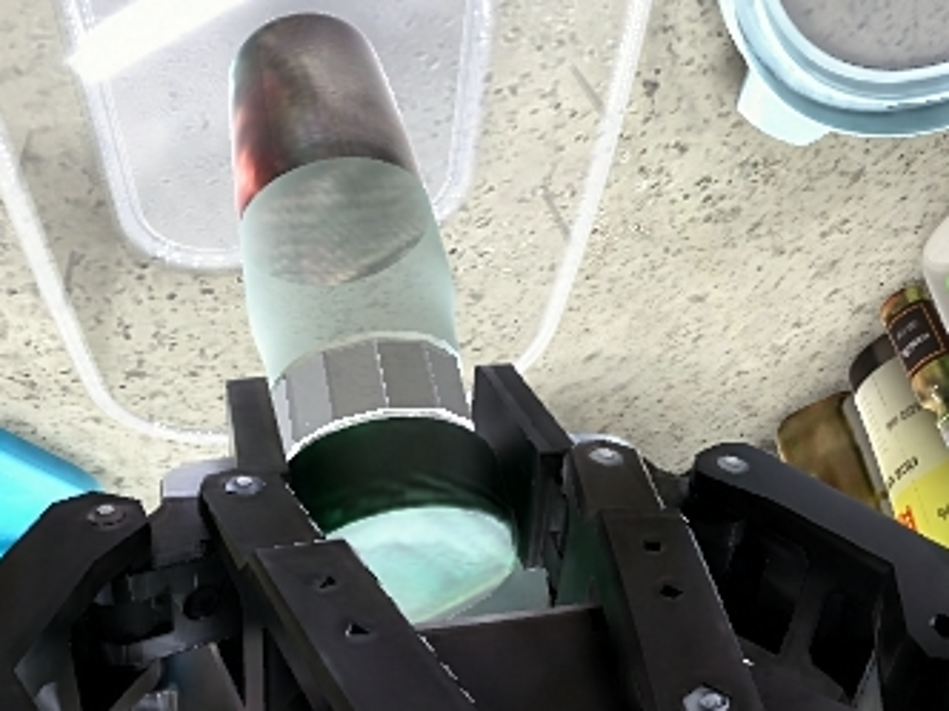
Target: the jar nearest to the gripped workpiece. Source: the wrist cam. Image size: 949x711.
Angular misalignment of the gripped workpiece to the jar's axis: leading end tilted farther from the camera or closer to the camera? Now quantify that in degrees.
Farther, 12°
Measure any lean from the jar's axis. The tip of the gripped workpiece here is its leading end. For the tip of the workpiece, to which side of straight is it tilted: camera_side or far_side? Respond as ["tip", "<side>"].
["tip", "far_side"]
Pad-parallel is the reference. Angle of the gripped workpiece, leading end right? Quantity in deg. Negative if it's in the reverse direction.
0
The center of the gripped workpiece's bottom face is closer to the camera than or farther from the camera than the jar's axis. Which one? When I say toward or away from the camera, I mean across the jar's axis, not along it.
Closer
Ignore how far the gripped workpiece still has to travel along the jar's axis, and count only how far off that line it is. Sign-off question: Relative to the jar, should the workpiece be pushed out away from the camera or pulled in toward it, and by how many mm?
Out away from the camera, 3.0 mm
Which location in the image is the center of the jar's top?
(380, 456)
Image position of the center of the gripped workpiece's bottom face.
(384, 493)
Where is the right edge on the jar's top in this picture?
(477, 437)
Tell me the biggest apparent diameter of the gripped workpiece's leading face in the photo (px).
236 px
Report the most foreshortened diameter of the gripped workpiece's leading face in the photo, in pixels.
139 px
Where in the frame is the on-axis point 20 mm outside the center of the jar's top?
(399, 559)
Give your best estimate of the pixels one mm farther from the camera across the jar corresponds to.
2.4
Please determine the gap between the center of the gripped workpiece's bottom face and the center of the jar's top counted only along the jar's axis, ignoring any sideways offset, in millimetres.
8.5 mm
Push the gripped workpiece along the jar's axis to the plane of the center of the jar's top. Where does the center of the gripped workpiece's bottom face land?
(376, 450)
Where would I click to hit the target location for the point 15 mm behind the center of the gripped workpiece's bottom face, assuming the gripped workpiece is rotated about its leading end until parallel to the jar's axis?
(398, 573)
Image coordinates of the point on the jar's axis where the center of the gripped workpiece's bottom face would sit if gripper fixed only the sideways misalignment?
(388, 499)
